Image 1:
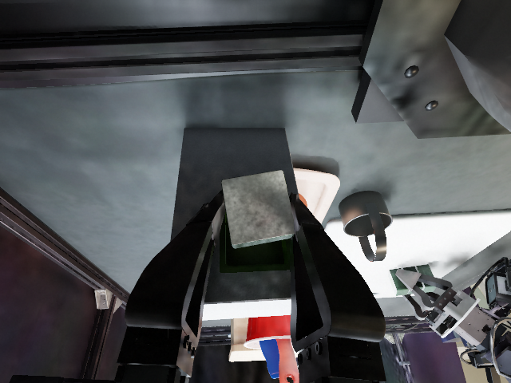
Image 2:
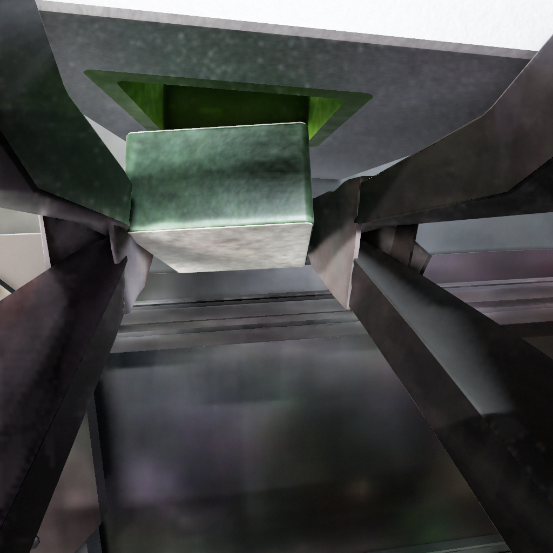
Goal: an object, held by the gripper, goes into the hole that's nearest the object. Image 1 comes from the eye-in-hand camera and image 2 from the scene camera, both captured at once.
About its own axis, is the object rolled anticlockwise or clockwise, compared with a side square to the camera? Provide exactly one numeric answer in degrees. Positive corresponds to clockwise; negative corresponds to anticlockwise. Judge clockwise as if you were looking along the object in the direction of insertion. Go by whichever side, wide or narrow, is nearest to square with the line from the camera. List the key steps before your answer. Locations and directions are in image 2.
Across its leading end, its midline runs from (157, 174) to (304, 165)
Square to the camera, that would run from (153, 169) to (303, 171)
So it's rolled about 8° anticlockwise
So: -8
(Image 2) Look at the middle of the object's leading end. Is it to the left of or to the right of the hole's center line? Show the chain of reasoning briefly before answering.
Leading end at (230, 170), hole at (235, 120)
Gap along the axis ≈ 9.1 mm
Pushed straight in, it lands at (231, 131)
Its miss has a component of 4.0 px to the left
Scale that way ≈ 4.45 px/mm
Offset = 4.0 / 4.45 = 0.9 mm
So: left
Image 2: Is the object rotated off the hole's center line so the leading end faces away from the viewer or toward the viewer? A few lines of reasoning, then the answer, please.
If it were straight, the object would be seen about 83° from end-on
It's seen about 62° from end-on
Its rear end leans 83 - 62 = 21° toward the viewer, so its leading end points away from the viewer
So: away
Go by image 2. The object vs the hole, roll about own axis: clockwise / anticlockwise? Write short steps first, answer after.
Across its leading end, its midline runs from (157, 174) to (304, 165)
Matched to the hole, that would run from (154, 169) to (303, 170)
So it's rolled about 7° anticlockwise
So: anticlockwise
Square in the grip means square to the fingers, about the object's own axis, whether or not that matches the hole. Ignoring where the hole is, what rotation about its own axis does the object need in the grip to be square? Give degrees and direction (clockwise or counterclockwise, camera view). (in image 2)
14° clockwise
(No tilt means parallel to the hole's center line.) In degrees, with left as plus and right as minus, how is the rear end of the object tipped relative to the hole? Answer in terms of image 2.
-3°
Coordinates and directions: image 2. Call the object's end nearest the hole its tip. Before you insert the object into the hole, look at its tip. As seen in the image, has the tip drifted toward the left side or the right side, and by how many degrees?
The left side, 3 degrees
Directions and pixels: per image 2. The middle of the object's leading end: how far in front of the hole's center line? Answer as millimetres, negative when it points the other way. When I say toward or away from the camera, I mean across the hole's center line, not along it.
-10.6
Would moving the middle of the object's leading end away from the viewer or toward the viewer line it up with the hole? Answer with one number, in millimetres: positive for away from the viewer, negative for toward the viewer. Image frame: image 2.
-10.6
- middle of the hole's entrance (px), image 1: (255, 235)
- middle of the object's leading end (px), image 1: (256, 213)
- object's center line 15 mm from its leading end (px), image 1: (257, 208)
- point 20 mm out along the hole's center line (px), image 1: (257, 219)
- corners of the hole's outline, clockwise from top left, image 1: (225, 210), (280, 209), (288, 263), (225, 266)
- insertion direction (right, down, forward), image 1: [-0.06, 0.60, 0.79]
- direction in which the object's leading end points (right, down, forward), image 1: [-0.03, 0.28, 0.96]
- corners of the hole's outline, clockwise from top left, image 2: (113, 80), (347, 99), (306, 143), (164, 133)
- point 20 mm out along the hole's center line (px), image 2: (233, 215)
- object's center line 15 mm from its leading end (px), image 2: (231, 228)
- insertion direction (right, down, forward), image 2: [0.05, -0.99, -0.16]
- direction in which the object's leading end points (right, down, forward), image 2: [-0.04, -0.98, 0.19]
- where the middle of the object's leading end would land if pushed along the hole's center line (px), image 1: (255, 221)
